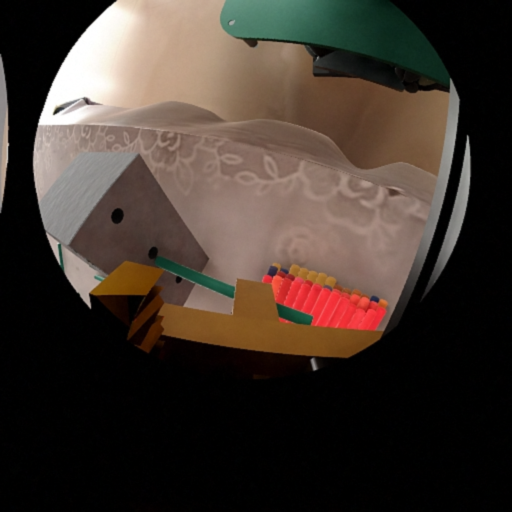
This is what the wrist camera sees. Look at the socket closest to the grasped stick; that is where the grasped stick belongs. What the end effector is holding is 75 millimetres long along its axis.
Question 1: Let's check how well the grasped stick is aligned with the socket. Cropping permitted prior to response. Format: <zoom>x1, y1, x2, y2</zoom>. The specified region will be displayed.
<zoom>120, 210, 220, 310</zoom>
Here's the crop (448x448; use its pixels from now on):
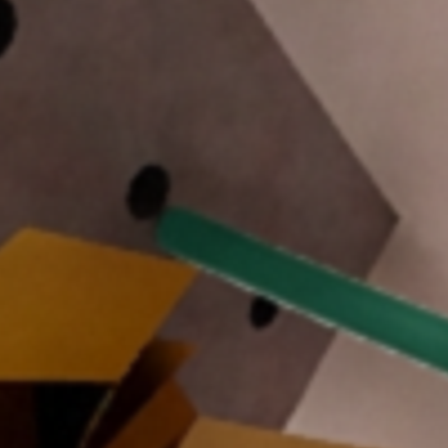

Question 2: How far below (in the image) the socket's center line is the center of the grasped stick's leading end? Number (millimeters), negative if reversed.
3

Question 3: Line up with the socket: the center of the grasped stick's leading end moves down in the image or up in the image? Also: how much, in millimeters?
3 mm up
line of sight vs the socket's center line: 48°
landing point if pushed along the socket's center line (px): (155, 220)

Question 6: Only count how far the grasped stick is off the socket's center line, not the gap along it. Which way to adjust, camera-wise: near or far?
Near.

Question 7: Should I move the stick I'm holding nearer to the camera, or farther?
I should move it nearer.
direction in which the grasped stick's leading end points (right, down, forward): [-0.90, -0.30, 0.32]
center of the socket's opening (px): (148, 192)
